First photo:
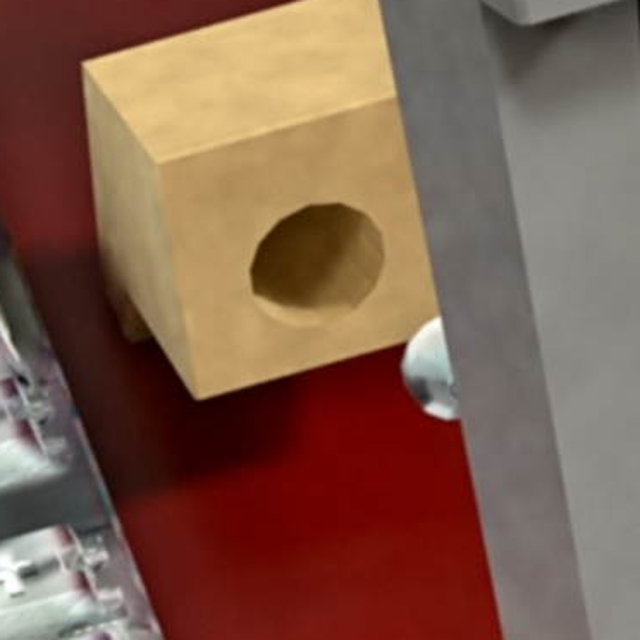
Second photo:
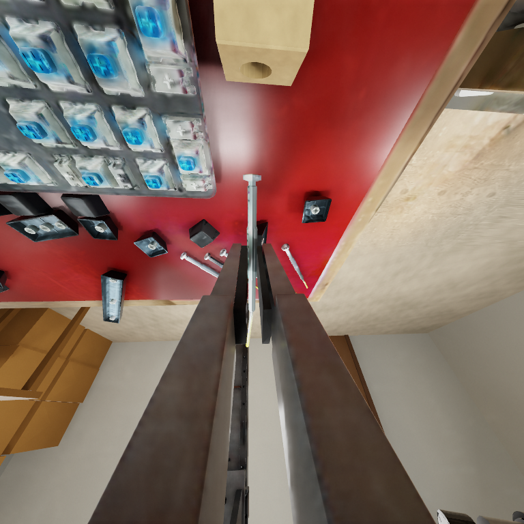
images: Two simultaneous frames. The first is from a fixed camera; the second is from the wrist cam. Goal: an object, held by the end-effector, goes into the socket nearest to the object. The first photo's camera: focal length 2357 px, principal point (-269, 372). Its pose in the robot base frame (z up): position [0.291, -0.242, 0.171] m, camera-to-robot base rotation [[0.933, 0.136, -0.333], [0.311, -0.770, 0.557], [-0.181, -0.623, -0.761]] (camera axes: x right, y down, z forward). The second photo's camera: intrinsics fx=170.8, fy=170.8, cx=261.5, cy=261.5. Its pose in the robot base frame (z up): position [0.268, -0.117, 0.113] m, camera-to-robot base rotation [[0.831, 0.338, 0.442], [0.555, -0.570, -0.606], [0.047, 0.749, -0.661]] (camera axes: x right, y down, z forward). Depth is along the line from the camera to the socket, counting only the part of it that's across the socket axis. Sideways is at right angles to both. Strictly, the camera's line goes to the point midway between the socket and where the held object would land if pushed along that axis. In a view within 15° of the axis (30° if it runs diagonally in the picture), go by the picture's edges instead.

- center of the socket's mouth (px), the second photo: (255, 71)
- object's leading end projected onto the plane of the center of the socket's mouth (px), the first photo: (291, 171)
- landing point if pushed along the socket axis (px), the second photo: (253, 55)
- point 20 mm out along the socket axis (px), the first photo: (412, 382)
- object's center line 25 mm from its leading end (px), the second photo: (251, 236)
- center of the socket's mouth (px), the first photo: (317, 265)
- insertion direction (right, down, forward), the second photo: [0.04, -0.88, -0.46]
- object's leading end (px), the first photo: (451, 357)
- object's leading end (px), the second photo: (252, 174)
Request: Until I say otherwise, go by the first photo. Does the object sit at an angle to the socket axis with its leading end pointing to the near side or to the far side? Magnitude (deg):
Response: 2° to the far side
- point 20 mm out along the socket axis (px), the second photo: (254, 141)
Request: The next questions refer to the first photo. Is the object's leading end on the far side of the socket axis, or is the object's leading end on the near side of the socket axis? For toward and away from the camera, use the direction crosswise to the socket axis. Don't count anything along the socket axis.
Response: near side
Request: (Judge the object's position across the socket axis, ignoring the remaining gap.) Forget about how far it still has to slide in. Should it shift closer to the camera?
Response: No
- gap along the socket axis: 32 mm
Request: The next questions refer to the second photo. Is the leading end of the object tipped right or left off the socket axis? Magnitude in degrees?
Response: 0°
